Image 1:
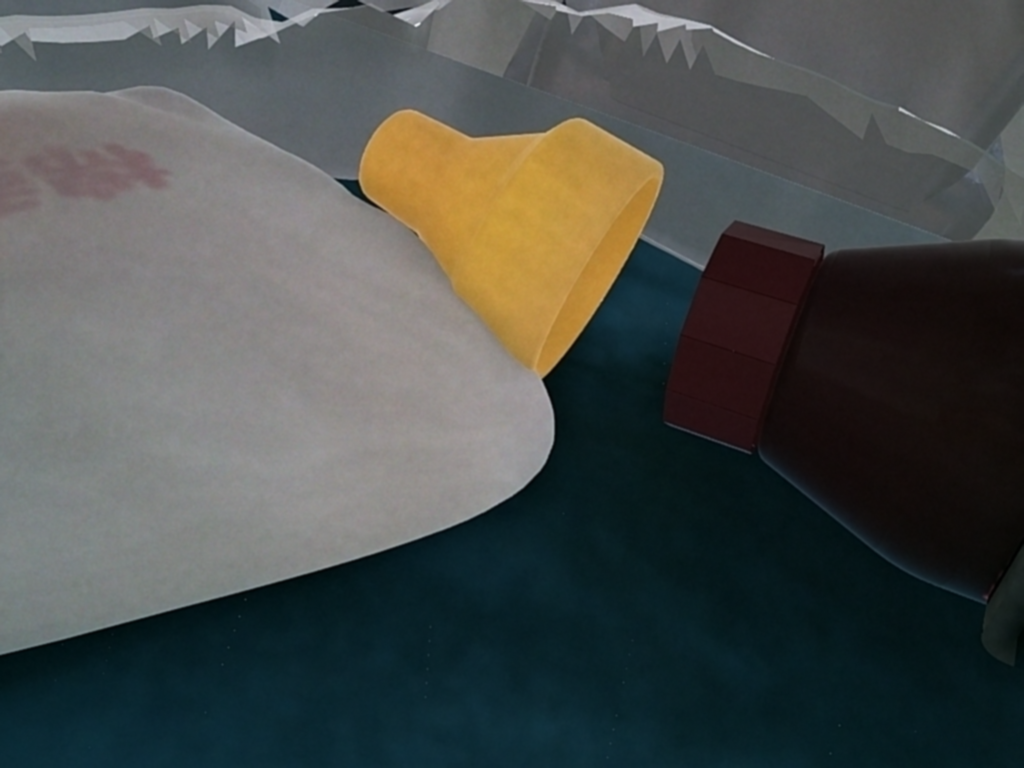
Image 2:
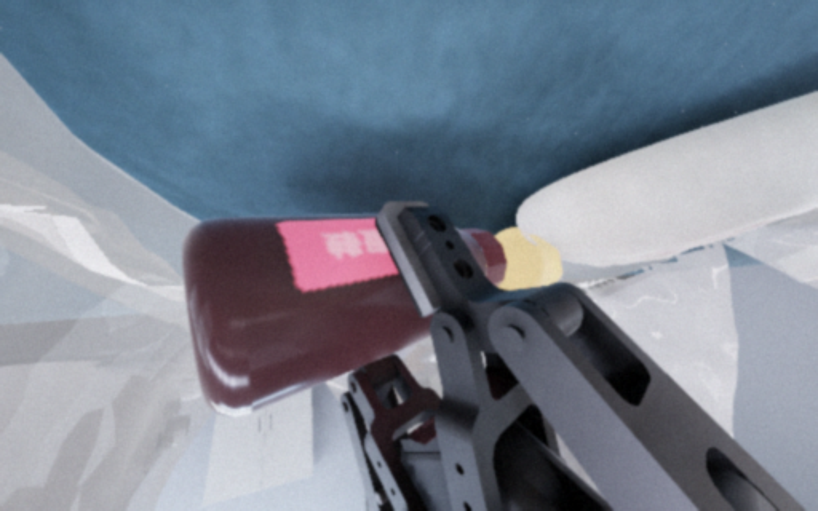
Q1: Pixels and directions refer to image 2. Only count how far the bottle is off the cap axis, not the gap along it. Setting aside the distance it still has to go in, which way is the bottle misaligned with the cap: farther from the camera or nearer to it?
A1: Farther
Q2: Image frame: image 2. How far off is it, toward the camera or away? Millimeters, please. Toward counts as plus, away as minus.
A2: -7 mm
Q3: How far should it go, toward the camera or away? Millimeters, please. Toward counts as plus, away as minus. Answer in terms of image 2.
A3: +7 mm
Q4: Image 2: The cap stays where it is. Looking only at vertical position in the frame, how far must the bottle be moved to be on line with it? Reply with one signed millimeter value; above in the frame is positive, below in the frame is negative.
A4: +2 mm
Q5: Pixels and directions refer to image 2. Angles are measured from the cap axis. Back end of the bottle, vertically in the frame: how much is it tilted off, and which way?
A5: 13°, down
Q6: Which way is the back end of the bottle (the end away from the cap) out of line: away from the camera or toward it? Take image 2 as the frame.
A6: Toward it
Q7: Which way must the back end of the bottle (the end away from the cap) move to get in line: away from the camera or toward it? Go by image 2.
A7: Away from the camera
